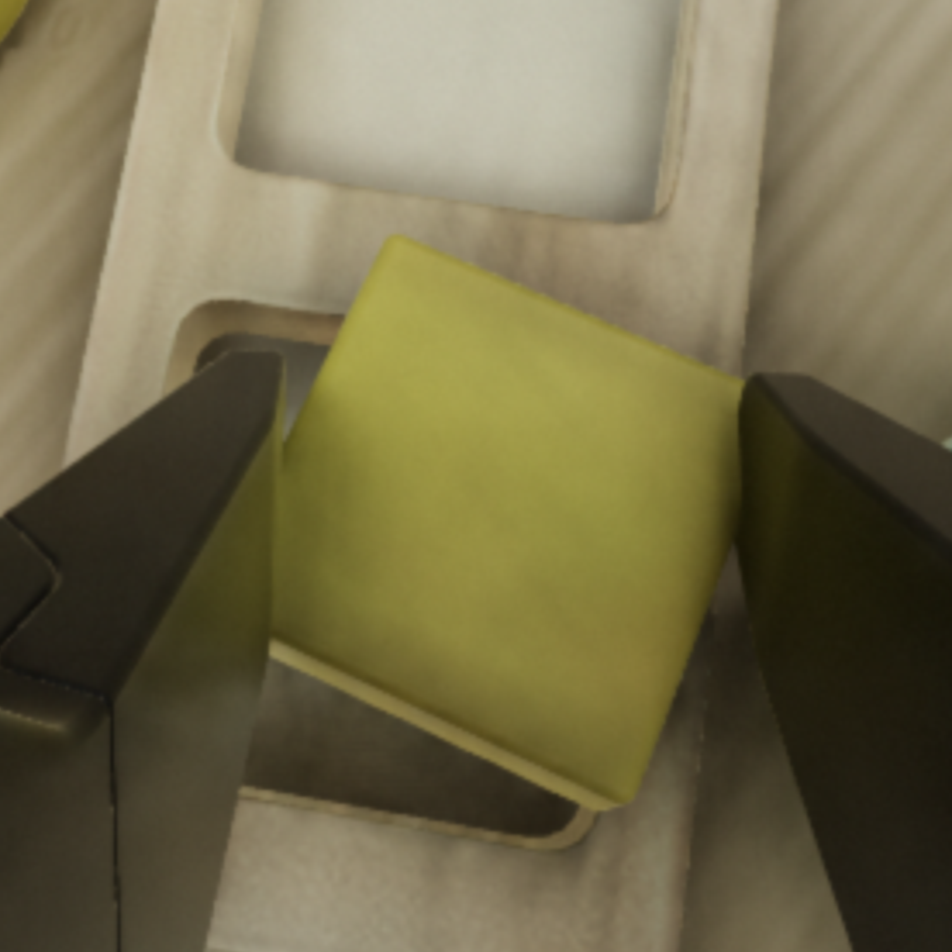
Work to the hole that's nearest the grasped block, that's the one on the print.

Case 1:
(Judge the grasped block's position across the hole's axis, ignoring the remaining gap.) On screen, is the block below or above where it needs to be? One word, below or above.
above
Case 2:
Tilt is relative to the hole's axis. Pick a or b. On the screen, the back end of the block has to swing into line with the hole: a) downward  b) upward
a
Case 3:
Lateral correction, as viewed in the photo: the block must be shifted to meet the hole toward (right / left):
Left
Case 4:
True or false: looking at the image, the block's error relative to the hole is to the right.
True
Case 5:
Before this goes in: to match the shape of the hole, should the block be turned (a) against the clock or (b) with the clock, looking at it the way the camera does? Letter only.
a
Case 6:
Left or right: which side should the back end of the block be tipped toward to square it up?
Left
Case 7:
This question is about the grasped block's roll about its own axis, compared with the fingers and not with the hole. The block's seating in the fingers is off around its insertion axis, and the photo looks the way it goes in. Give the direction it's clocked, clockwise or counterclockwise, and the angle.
clockwise, 23°
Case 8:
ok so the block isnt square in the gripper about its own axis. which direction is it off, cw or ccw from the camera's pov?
cw
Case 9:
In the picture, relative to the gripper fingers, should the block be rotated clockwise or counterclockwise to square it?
It should be rotated counterclockwise.
